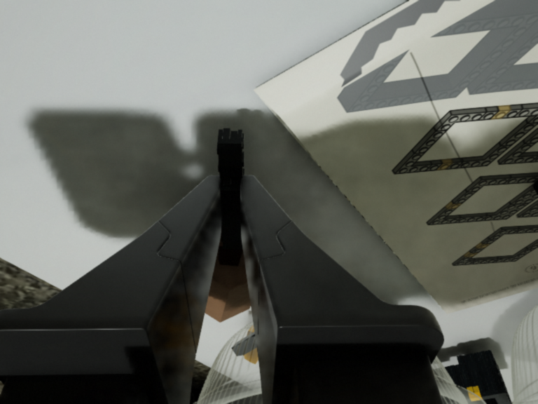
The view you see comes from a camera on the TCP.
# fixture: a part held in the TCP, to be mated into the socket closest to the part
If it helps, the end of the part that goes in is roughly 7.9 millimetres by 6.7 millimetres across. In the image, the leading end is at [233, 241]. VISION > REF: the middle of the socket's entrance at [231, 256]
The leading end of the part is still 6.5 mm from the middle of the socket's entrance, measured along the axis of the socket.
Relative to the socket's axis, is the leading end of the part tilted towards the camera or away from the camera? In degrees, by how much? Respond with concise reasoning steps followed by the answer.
Leading end at [233, 241]
30 mm back along its center line: [230, 178]
If it were straight, that would be at [248, 185]
The difference has a component of 3.2 px away from the camera
At about 2.42 px/mm, that's 3.2 / 2.42 = 1.3 mm
Its rear end leans asin(1.3 / 30) = 2° that way, so its leading end points towards the camera
Answer: Towards, 2°
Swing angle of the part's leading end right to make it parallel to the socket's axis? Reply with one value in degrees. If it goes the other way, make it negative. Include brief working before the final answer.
Leading end at [233, 241]
30 mm back along its center line: [230, 178]
If it were straight, that would be at [248, 185]
The difference has a component of 19.0 px left
At about 3.34 px/mm, that's 19.0 / 3.34 = 5.7 mm
Its rear end leans asin(5.7 / 30) = 11° that way, so its leading end points right
Answer: -11
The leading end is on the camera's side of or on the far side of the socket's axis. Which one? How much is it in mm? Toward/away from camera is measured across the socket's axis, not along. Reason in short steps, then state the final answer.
Leading end at [233, 241], socket at [231, 256]
Gap along the axis ≈ 6.5 mm
Pushed straight in, it lands at [230, 252]
Its miss has a component of 3.9 px away from the camera
Scale that way ≈ 2.32 px/mm
Offset = 3.9 / 2.32 = 1.7 mm
Answer: Far side, 1.7 mm
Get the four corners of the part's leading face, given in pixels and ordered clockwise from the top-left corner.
[223, 234], [243, 234], [243, 249], [222, 249]
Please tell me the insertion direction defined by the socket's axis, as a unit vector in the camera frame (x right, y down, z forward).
[-0.21, 0.64, 0.74]
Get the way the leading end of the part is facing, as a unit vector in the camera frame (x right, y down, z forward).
[-0.03, 0.70, 0.71]
